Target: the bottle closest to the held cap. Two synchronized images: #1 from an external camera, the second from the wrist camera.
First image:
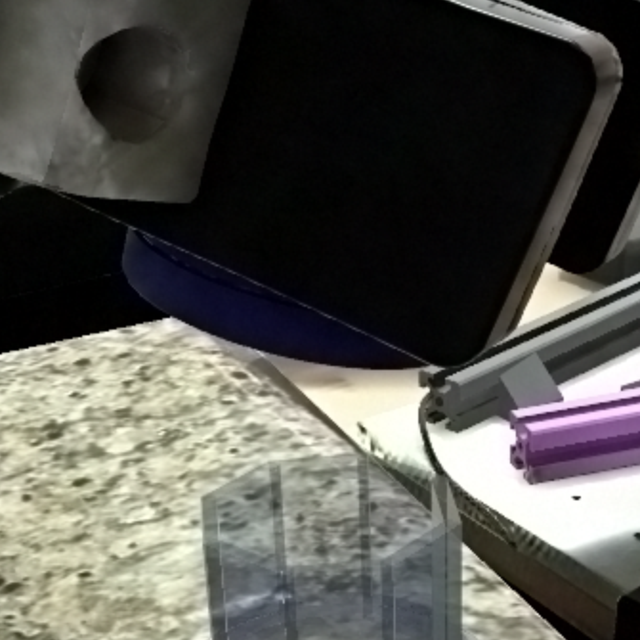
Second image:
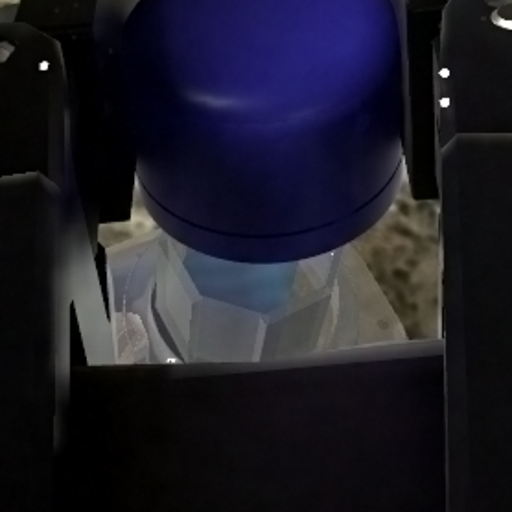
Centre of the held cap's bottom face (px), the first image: [293, 299]
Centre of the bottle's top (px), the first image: [327, 509]
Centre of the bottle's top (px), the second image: [254, 236]
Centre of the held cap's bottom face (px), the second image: [270, 166]
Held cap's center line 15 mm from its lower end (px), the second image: [261, 58]
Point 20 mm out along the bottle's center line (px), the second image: [270, 146]
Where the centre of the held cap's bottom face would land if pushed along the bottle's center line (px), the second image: [255, 251]
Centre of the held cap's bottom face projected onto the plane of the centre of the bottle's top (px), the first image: [304, 506]
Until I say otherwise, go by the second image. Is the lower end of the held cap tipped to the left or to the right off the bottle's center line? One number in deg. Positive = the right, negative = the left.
11
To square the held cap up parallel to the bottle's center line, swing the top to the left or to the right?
Right
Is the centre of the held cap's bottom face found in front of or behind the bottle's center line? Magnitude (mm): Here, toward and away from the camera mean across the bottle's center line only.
2 mm in front
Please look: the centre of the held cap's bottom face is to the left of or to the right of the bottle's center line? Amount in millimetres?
0 mm
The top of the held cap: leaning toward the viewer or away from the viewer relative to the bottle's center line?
Away
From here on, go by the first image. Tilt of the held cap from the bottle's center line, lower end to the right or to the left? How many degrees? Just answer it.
17° left
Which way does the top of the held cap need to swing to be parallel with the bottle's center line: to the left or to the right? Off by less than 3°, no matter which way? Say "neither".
Left
